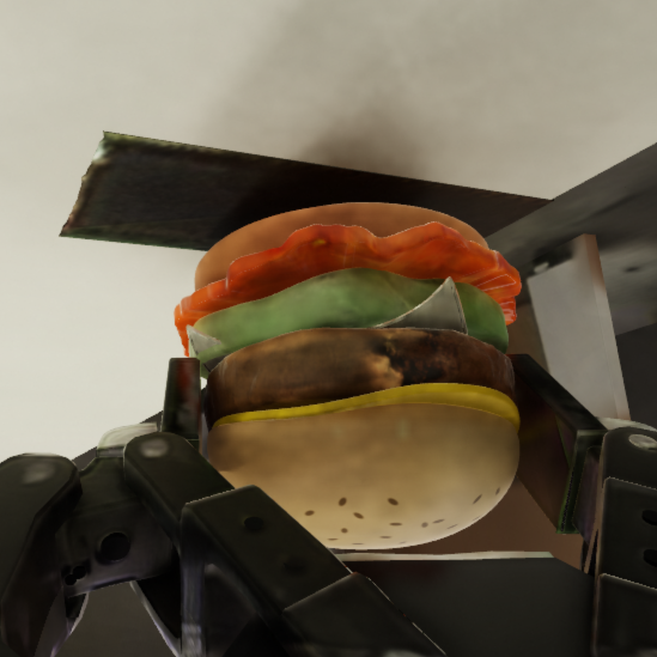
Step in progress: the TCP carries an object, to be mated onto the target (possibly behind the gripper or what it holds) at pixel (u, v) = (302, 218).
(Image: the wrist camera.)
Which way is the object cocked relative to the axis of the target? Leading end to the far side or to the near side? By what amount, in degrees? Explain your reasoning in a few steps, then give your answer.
If it were straight, the object would be seen about 69° from end-on
It's seen about 66° from end-on
Its back end leans 69 - 66 = 3° to the near side, so its leading end points to the far side
Answer: Far side, 3°

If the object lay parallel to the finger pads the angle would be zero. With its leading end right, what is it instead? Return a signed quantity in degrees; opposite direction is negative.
-1

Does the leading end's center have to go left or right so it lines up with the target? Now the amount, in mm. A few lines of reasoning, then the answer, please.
Leading end at (333, 268), target at (302, 218)
Gap along the axis ≈ 14.3 mm
Pushed straight on, it lands at (327, 215)
Its miss has a component of 24.7 px right
Scale that way ≈ 4.02 px/mm
Offset = 24.7 / 4.02 = 6.1 mm
Answer: Left, 6.1 mm
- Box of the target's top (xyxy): [58, 131, 554, 274]
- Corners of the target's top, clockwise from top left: (102, 131), (554, 200), (426, 274), (58, 236)
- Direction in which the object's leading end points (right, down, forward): [-0.03, -0.92, 0.40]
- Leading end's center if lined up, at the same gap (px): (308, 271)
